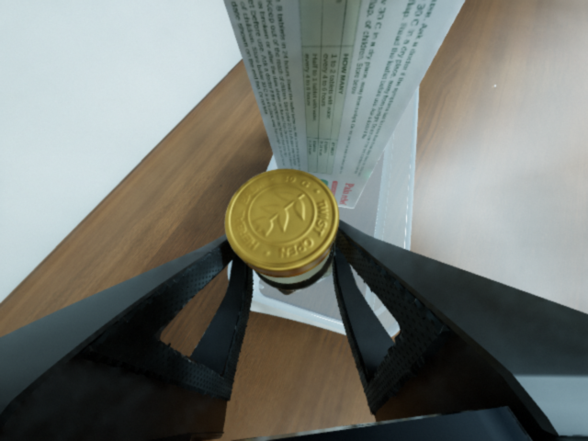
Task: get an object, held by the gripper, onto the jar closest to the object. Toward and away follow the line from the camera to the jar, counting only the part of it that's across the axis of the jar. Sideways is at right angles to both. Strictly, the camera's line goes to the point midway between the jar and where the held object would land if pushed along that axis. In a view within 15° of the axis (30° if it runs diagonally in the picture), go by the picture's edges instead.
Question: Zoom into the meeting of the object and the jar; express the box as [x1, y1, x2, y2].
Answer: [220, 150, 390, 320]
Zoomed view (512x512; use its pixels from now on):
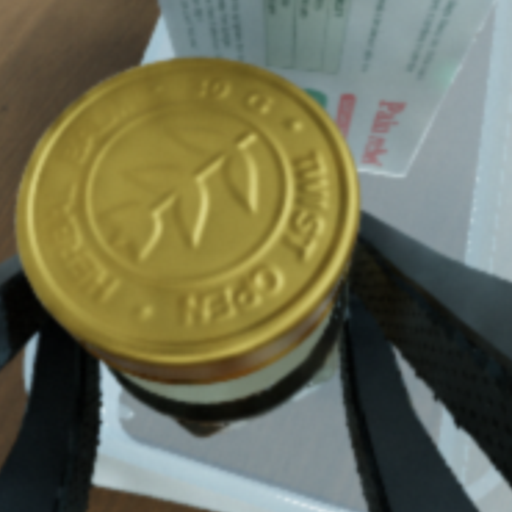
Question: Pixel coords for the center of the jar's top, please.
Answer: (206, 264)
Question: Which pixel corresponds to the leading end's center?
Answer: (194, 224)
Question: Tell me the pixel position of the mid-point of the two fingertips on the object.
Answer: (209, 231)
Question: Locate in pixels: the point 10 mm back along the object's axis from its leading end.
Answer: (184, 187)
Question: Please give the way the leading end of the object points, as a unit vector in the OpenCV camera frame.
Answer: [0.06, 0.44, 0.90]
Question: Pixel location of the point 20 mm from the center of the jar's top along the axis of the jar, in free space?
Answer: (181, 208)
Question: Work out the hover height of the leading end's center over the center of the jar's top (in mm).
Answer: 5.0 mm
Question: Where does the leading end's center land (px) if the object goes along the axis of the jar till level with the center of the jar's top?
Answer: (200, 237)
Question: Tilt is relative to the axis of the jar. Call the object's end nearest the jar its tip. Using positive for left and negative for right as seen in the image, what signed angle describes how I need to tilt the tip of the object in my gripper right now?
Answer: -3.2°
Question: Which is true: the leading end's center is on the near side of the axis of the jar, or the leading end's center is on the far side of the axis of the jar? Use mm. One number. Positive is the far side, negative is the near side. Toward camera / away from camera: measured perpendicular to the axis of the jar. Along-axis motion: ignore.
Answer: 4.0
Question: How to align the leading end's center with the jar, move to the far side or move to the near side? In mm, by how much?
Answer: Near side, 4.0 mm
